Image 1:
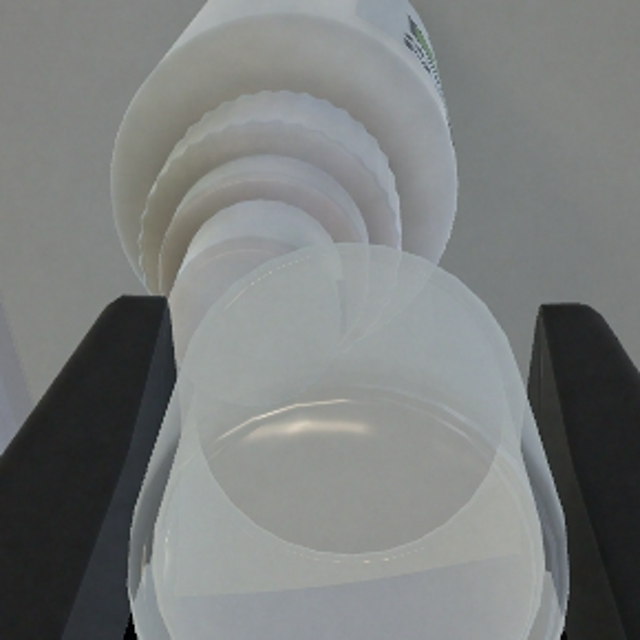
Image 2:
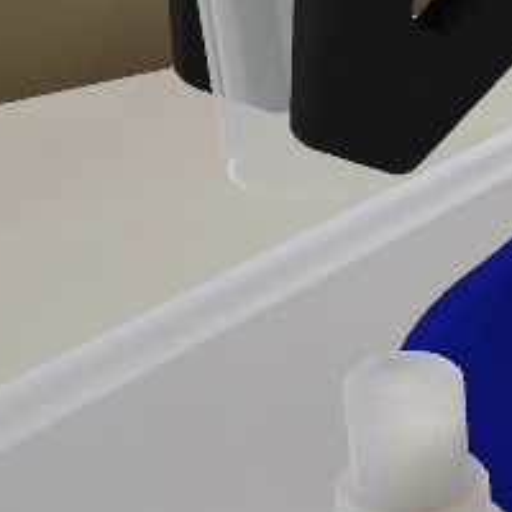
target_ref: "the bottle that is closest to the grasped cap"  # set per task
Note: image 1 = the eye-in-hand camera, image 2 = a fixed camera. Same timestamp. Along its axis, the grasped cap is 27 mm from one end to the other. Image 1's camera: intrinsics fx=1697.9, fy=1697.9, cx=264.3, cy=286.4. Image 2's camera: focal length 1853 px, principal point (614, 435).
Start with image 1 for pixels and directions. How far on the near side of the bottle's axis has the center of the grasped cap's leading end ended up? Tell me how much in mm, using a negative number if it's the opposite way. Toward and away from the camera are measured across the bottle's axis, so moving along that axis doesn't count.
3

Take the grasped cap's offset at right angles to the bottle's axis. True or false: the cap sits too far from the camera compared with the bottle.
False

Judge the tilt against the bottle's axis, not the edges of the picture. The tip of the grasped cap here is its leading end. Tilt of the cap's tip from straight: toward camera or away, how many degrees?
Away, 2°

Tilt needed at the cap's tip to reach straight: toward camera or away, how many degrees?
Toward, 2°

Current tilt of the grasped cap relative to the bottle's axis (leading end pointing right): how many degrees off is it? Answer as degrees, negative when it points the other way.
0
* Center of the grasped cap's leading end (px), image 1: (348, 408)
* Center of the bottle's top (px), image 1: (251, 326)
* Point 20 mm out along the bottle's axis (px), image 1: (230, 418)
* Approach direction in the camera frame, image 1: [0.06, -0.28, 0.96]
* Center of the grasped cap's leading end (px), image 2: (326, 161)
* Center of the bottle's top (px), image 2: (403, 376)
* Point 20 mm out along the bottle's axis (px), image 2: (389, 213)
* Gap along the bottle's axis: 24 mm
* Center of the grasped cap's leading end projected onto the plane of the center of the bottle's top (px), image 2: (346, 358)
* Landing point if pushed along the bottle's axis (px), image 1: (353, 297)

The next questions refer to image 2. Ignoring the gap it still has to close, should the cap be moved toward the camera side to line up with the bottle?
Yes

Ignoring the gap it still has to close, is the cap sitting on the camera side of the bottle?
No
